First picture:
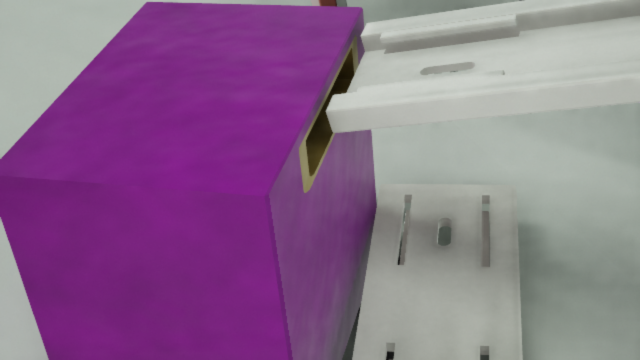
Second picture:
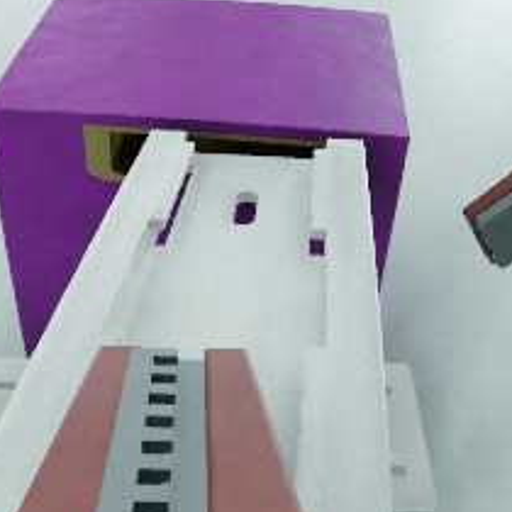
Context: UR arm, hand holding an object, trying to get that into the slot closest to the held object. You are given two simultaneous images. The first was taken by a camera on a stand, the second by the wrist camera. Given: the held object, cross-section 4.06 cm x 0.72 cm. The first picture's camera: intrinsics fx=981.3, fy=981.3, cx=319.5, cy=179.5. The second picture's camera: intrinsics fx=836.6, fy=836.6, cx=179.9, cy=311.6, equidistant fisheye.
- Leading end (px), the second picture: (256, 149)
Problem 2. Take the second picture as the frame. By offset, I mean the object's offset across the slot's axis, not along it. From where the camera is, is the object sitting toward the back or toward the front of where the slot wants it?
front
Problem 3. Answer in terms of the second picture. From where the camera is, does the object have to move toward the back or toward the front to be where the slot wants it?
back
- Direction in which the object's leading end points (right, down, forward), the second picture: [0.16, -0.53, 0.83]
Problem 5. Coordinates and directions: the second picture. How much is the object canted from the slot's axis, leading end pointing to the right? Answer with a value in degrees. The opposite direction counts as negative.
2
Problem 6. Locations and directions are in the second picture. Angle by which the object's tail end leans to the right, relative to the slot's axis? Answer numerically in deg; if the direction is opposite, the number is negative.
-2
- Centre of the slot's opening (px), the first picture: (332, 110)
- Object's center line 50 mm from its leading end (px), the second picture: (228, 281)
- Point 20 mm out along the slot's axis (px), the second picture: (208, 222)
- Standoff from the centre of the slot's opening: 3 mm
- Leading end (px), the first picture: (350, 75)
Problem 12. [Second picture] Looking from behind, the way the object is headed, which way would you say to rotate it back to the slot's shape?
Clockwise.
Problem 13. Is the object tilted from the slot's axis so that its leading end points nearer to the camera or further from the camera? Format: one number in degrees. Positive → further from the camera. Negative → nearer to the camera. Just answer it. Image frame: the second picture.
11
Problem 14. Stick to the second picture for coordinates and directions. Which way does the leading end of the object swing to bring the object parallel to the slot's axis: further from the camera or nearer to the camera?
Nearer
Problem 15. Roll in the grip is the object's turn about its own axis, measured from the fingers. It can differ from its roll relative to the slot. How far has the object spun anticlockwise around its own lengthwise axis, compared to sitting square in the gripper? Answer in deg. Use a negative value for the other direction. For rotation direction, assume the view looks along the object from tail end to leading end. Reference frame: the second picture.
2
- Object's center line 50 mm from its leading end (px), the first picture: (565, 48)
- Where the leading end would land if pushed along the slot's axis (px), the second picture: (257, 141)
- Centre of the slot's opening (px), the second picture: (219, 161)
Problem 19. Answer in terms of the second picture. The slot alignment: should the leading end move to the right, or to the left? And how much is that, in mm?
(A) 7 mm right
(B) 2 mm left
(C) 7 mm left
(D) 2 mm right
C
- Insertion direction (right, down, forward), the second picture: [0.14, -0.69, 0.71]
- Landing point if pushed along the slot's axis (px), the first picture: (337, 74)
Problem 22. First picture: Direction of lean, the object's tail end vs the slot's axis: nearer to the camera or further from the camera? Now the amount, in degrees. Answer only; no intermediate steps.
Nearer, 7 degrees
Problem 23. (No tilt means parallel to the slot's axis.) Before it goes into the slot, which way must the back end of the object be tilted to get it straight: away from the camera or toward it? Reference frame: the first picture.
The back end must be tilted 7° away from the camera.
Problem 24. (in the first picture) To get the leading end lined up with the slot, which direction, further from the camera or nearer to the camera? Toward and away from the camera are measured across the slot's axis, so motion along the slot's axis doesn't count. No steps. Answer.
Nearer
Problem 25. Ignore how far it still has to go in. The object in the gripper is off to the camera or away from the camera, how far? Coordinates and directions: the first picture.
Away from the camera, 4 mm.
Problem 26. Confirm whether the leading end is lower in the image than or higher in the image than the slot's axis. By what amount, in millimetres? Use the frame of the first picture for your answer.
Higher, 8 mm
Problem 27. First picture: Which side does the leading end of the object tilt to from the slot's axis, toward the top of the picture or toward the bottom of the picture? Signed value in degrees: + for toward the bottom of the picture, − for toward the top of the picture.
9
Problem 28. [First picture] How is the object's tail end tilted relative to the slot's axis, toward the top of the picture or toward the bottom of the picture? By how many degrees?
Up, 9 degrees
